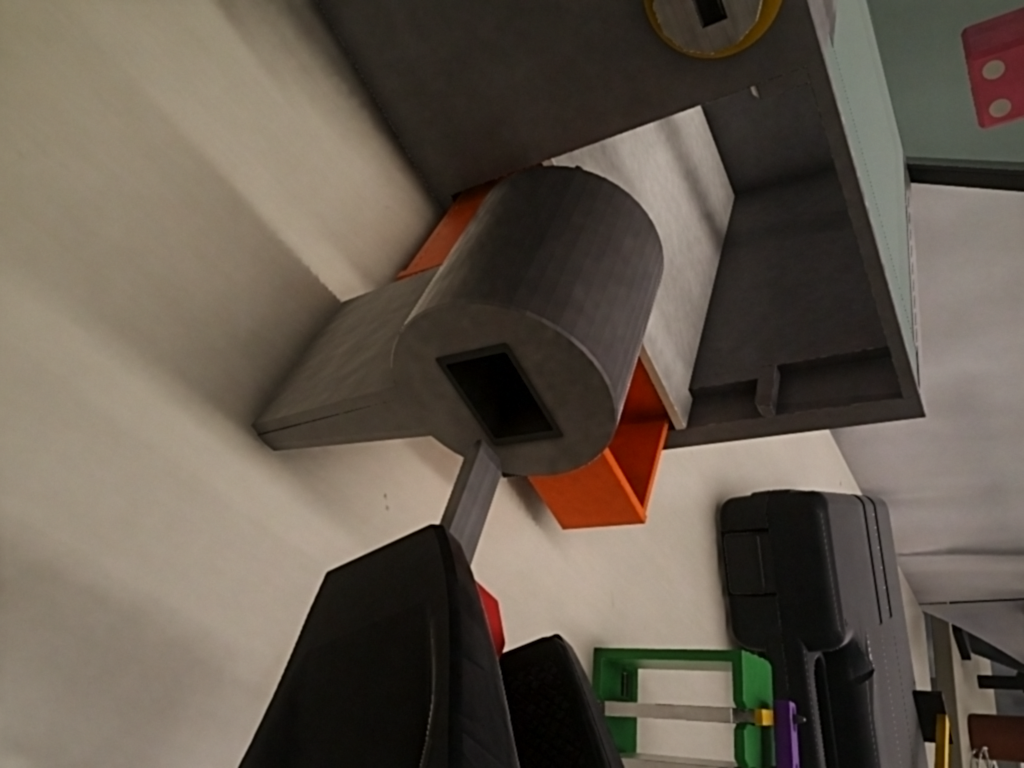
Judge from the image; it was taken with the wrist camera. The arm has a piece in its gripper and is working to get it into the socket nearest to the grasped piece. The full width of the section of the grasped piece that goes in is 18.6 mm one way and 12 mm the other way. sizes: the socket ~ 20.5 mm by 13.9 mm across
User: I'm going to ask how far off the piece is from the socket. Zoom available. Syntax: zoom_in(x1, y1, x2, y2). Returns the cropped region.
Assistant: zoom_in(380, 320, 650, 590)
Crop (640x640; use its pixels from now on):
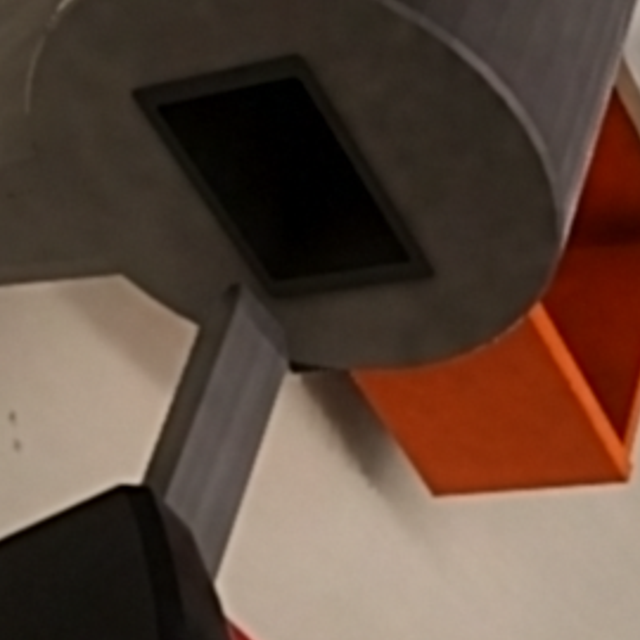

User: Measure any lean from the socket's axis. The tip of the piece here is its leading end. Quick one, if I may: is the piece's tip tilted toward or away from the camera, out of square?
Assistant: Toward

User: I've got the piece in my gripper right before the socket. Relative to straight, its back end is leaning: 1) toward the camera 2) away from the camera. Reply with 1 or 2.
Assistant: 2

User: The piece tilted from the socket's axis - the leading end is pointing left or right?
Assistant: left

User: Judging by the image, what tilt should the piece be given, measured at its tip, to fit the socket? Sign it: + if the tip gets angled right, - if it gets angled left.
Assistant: 3.8°

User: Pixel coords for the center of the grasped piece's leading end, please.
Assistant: (258, 305)

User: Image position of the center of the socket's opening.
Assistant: (284, 184)

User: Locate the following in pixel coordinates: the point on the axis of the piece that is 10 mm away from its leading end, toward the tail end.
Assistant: (220, 414)

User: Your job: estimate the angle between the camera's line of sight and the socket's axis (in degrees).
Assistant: 48.6

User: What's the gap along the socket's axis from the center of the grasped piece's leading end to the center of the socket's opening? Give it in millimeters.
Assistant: 12.2 mm

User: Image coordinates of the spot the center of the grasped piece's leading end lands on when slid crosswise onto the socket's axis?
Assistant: (235, 292)

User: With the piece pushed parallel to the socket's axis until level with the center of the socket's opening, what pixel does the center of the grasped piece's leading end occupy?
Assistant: (307, 197)
